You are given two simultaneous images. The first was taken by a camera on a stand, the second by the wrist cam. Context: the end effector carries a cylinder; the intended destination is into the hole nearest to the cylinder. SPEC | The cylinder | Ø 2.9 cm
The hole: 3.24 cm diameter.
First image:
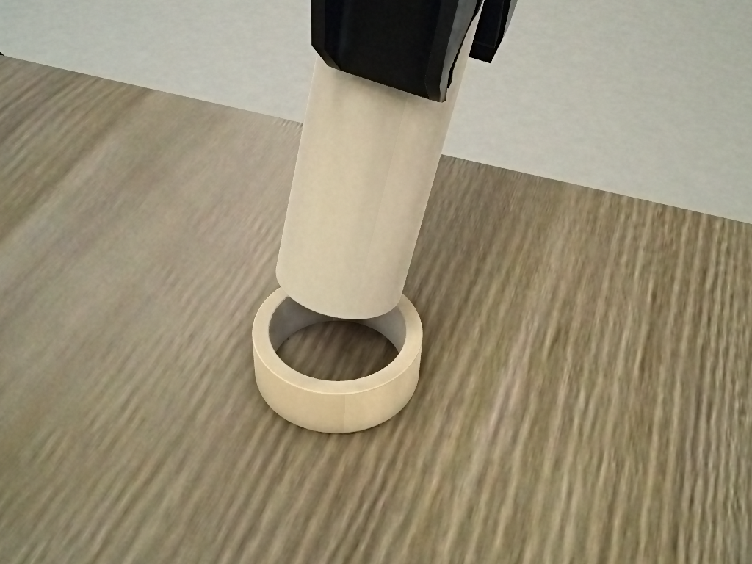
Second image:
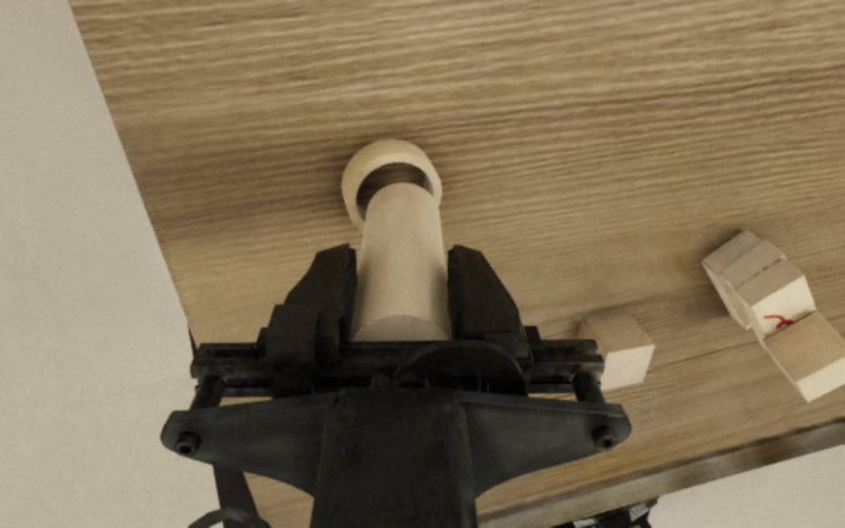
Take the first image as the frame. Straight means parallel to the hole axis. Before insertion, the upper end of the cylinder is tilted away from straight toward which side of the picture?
Right
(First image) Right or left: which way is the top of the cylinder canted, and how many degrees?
Right, 11 degrees
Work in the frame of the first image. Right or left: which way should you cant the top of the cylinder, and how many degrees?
Left, 11 degrees
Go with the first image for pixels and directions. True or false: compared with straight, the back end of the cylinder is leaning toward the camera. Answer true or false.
false
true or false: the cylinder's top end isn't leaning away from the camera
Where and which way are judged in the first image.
false
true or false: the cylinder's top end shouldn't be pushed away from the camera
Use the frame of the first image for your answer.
true
